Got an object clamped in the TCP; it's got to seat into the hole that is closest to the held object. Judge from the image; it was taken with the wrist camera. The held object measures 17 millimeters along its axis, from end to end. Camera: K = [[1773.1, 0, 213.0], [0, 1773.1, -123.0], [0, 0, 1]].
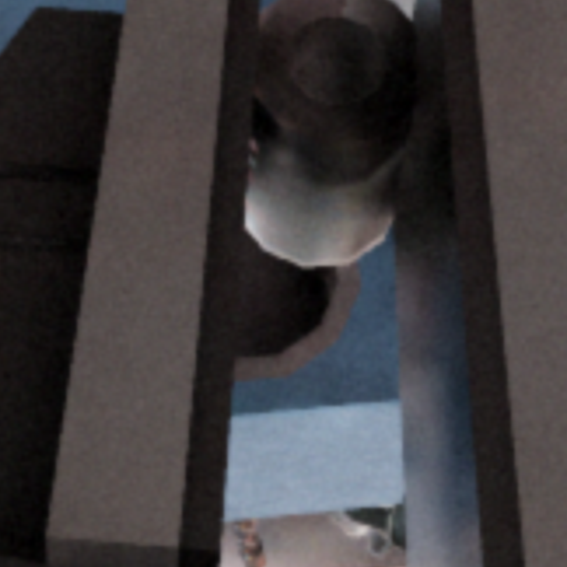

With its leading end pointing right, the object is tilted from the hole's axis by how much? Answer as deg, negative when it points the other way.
-2
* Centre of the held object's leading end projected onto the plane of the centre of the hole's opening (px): (301,334)
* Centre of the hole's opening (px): (244,267)
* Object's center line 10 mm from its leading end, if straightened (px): (321,133)
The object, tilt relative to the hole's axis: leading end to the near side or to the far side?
Near side
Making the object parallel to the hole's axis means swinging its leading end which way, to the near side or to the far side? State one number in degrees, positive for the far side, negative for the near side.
4
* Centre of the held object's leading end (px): (314,200)
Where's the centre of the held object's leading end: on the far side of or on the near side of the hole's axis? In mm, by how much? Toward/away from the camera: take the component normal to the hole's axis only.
4.9 mm to the near side
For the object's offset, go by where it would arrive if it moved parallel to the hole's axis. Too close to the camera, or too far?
Too close.
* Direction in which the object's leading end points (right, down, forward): [-0.02, 0.60, 0.80]
